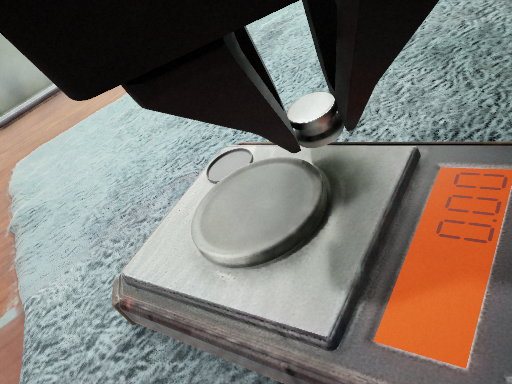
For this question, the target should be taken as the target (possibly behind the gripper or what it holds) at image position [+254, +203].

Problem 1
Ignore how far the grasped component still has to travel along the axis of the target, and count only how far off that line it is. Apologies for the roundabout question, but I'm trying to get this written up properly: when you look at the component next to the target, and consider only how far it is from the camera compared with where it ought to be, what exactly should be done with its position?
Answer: Move it closer to the camera

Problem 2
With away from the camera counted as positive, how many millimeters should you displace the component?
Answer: -16.3 mm

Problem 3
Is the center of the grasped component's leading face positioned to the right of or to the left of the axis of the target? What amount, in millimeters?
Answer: right, 29.4 mm

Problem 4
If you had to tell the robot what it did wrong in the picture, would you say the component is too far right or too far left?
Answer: I'd say it's too far right.

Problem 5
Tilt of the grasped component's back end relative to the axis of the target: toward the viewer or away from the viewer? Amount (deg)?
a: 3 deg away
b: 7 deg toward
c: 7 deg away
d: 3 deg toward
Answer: d

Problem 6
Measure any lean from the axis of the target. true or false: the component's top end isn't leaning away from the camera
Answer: true
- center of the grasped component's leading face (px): [320, 132]
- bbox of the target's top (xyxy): [191, 157, 322, 259]
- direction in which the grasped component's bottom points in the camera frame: [0.39, 0.69, 0.62]
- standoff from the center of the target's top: 3.6 mm
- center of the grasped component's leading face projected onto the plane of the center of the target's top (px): [323, 140]
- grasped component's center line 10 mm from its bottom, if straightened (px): [310, 107]
